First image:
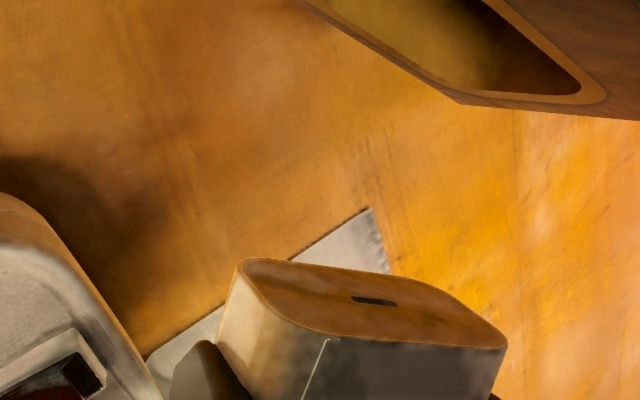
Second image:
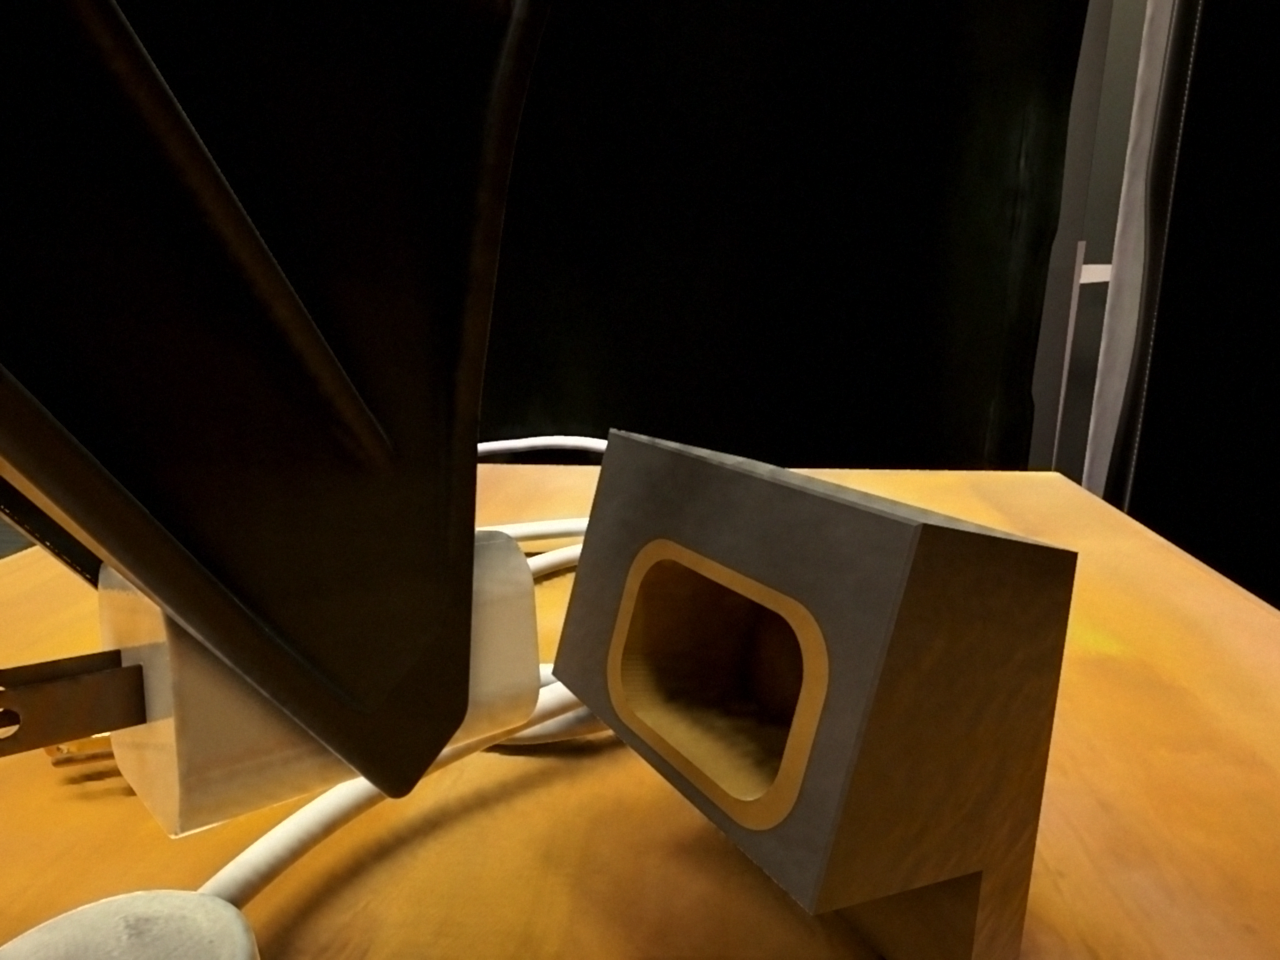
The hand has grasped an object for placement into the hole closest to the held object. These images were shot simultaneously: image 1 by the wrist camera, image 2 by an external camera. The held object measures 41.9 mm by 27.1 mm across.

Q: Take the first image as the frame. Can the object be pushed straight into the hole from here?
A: No. Swing the object's tail end 14 deg nearer to the camera, pivoting on its leading end. Turn it 14 deg clockwise, as seen from its tail end. Move the object 8.1 mm further from the camera. Then push it straight in.
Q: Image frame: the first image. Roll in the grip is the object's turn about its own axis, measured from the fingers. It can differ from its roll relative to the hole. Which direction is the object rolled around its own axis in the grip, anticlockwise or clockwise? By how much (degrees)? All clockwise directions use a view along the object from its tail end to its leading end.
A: 0 deg
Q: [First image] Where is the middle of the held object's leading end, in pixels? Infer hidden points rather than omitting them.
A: [374, 301]
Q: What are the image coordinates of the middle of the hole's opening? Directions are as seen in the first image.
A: [454, 45]
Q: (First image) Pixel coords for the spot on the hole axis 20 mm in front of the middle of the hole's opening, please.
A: [419, 158]
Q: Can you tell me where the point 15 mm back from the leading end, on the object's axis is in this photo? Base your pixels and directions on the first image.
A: [345, 387]
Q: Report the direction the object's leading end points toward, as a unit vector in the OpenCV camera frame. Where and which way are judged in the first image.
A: [0.29, -0.94, -0.20]
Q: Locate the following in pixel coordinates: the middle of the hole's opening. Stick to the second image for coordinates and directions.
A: [699, 668]
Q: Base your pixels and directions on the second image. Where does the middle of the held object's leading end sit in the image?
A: [457, 617]
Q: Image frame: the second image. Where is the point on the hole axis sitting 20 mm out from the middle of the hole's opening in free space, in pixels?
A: [605, 667]
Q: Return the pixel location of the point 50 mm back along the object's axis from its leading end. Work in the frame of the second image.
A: [38, 702]
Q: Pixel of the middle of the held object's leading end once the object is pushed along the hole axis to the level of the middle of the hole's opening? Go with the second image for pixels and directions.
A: [685, 627]
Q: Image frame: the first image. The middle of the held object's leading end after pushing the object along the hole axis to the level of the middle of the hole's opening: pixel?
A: [458, 29]
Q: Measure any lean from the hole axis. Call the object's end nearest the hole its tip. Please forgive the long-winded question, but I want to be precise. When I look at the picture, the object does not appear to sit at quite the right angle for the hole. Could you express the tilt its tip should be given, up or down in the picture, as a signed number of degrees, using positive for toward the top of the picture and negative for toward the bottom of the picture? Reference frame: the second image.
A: -13°
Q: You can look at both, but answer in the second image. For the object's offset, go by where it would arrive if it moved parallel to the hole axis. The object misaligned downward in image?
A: No
